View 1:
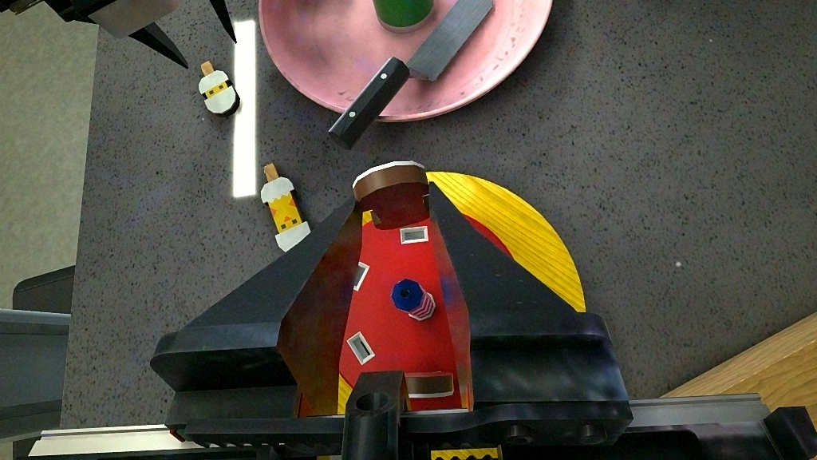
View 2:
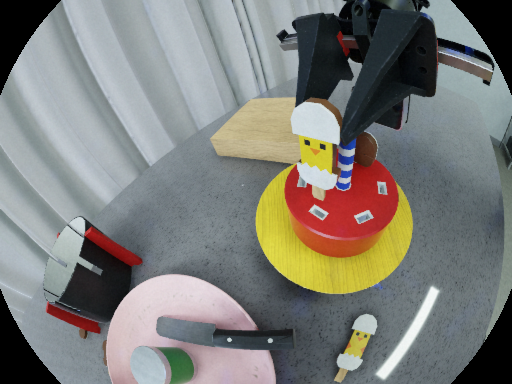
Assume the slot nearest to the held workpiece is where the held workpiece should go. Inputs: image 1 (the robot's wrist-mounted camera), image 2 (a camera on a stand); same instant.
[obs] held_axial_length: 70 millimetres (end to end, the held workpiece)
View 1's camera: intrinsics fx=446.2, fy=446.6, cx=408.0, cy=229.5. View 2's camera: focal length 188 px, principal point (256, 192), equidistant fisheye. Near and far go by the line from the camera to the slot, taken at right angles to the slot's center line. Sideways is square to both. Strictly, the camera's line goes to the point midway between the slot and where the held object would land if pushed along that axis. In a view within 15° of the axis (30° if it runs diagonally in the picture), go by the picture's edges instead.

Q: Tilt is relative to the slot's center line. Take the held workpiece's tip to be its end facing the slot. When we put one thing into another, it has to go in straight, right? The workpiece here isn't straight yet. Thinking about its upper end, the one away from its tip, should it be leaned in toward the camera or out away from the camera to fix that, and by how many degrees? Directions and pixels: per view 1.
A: Out away from the camera, 2 degrees.
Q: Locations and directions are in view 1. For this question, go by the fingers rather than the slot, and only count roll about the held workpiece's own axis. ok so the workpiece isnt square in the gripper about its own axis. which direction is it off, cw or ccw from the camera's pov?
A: ccw
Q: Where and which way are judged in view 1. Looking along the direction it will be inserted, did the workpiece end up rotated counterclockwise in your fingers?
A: Yes
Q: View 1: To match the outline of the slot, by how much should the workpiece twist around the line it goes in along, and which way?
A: Clockwise, 9°.
